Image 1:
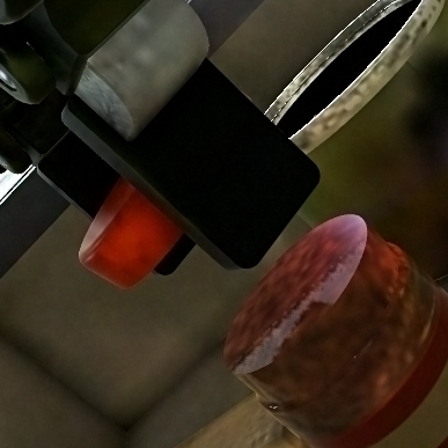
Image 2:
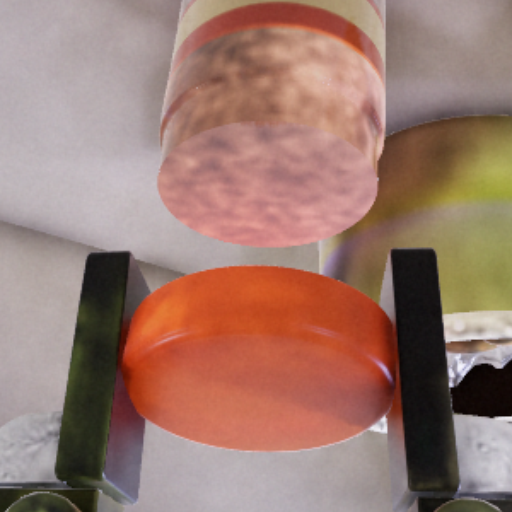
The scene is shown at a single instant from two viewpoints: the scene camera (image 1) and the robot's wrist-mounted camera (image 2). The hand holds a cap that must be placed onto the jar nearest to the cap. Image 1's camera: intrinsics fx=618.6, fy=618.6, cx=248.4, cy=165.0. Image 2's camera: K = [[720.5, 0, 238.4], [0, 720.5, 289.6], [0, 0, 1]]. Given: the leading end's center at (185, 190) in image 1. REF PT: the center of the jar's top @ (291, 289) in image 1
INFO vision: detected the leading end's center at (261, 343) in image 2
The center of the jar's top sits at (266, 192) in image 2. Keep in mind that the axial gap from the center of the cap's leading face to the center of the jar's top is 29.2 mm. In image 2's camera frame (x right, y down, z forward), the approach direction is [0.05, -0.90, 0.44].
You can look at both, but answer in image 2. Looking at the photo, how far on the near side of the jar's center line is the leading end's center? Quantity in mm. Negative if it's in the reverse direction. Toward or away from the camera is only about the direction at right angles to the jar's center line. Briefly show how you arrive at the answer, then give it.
Image 2: leading end at (261, 343), jar at (266, 192)
Image 1: leading end at (185, 190), jar at (291, 289)
Let g be the gap along the axis, d the offset away from image 2's camera, and s the offset to the right in image 2
s ≈ 0.3 mm
In image 2 it looks 24.5 mm out along the axis: 0.83 g + 0.56 d = 24.5
In image 1 it looks -0.3 mm across the axis (down is positive): -0.98 d + 0.22 s = -0.3
Solving: g = 29.3 mm, d = 0.4 mm
Final answer: -0.4
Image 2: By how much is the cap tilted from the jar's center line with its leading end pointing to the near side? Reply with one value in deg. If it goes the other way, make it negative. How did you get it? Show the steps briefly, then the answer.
Leading end at (261, 343)
10 mm back along its center line: (258, 399)
If it were straight, that would be at (258, 402)
The difference has a component of 3.1 px to the near side
At about 1.94 px/mm, that's 3.1 / 1.94 = 1.6 mm
Its rear end leans asin(1.6 / 10) = 9° that way, so its leading end points to the far side
Final answer: -9
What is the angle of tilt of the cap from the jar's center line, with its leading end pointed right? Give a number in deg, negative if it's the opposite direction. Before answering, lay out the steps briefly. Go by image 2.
Leading end at (261, 343)
10 mm back along its center line: (258, 399)
If it were straight, that would be at (258, 402)
The difference has a component of 0.5 px left
At about 6.41 px/mm, that's 0.5 / 6.41 = 0.1 mm
Its rear end leans asin(0.1 / 10) = 1° that way, so its leading end points right
Final answer: 1
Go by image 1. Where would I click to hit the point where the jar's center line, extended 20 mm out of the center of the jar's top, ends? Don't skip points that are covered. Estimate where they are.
(219, 223)
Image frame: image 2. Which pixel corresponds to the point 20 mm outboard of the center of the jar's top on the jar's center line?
(261, 291)
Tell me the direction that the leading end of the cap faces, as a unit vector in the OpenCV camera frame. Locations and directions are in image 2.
[0.06, -0.82, 0.58]
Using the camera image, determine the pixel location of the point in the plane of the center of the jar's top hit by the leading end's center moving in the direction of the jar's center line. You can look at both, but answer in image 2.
(267, 193)
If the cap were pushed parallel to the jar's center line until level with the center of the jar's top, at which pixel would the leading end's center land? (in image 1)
(292, 287)
